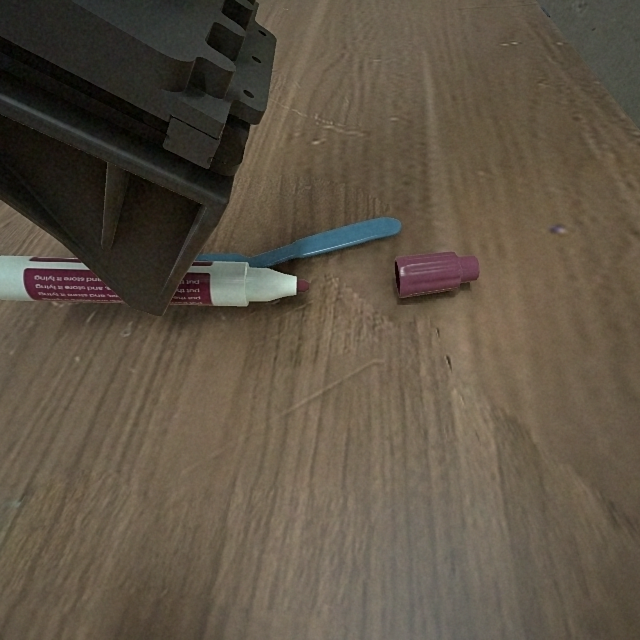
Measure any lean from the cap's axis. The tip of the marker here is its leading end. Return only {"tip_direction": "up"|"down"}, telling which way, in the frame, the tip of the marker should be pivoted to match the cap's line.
{"tip_direction": "up"}
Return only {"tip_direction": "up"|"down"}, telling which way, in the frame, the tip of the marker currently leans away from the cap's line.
{"tip_direction": "down"}
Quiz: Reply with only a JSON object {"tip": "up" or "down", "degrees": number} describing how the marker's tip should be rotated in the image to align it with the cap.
{"tip": "up", "degrees": 8.7}
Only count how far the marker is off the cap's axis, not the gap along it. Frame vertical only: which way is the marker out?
Toward the top
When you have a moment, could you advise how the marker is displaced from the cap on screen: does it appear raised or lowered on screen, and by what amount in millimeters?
Raised, 1.2 mm
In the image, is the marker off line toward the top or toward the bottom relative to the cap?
Toward the top
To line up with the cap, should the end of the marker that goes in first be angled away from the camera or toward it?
toward
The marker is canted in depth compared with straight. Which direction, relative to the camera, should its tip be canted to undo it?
Toward the camera
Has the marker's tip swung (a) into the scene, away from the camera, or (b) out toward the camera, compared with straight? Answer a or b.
a
